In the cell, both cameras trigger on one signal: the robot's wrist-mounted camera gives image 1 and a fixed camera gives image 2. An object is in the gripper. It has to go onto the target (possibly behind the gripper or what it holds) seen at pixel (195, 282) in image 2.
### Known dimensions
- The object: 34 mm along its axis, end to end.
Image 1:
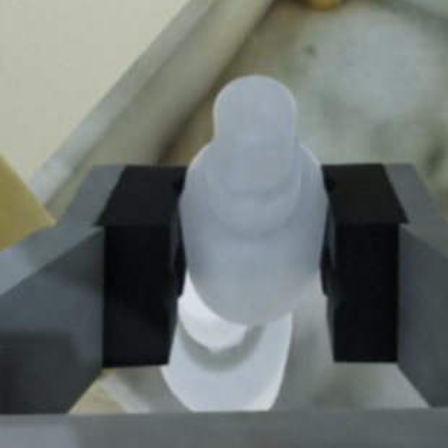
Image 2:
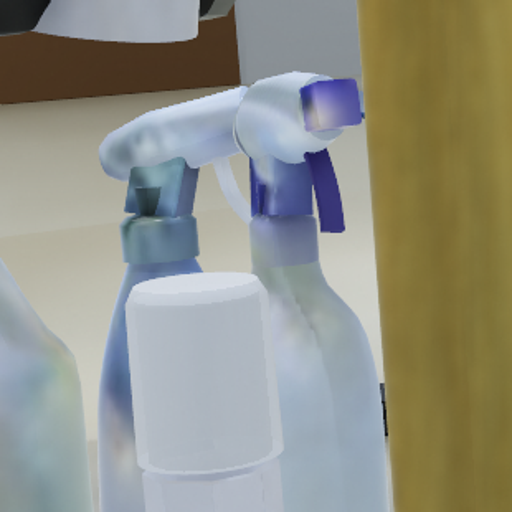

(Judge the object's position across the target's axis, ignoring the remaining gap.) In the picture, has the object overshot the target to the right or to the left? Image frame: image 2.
It has overshot to the left.
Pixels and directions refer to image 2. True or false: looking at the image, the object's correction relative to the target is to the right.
True
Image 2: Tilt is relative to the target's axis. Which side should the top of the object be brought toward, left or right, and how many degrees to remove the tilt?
Left, 8°
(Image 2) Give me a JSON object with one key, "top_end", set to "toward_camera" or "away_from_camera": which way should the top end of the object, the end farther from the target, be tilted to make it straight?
{"top_end": "away_from_camera"}
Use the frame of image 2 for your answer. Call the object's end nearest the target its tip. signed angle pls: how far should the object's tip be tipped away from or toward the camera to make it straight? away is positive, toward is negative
-8°
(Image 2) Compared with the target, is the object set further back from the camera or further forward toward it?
Further forward
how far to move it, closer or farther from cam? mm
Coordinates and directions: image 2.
farther, 5.4 mm
